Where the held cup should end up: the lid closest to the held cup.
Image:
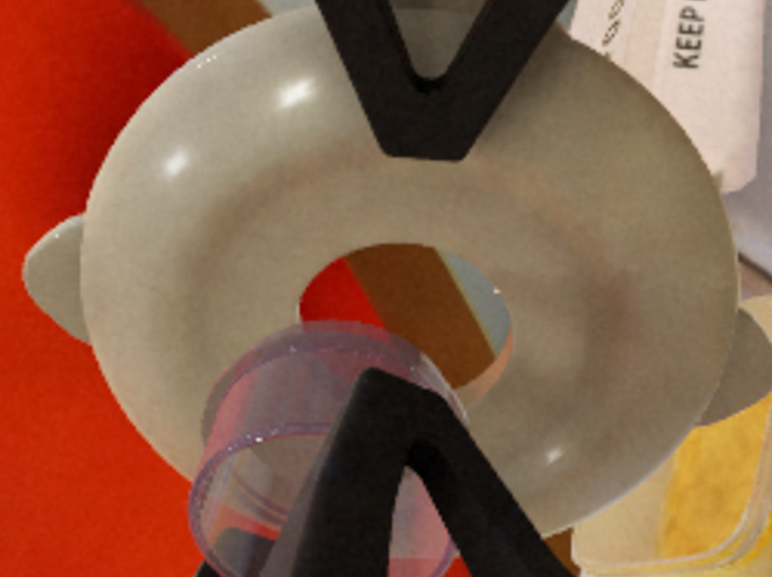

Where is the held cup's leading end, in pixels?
(339, 413)

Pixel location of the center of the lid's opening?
(400, 355)

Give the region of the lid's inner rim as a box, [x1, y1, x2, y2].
[178, 147, 628, 514]

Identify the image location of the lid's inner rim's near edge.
(432, 149)

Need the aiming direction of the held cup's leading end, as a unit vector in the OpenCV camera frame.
[0.06, -0.53, 0.85]

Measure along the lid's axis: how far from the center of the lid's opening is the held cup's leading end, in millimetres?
24.5 mm

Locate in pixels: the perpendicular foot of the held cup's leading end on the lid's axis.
(392, 437)

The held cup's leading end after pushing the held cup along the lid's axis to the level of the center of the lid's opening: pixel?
(353, 332)

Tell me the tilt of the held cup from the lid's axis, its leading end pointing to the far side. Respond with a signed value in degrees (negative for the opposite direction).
1

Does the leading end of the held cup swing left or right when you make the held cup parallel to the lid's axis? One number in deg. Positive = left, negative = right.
-1

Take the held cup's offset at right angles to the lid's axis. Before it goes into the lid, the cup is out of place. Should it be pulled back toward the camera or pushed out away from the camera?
Pushed out

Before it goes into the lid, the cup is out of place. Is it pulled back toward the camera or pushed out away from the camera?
Pulled back

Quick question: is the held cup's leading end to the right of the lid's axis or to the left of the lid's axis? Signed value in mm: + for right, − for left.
-9.9

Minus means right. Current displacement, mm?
9.9 mm
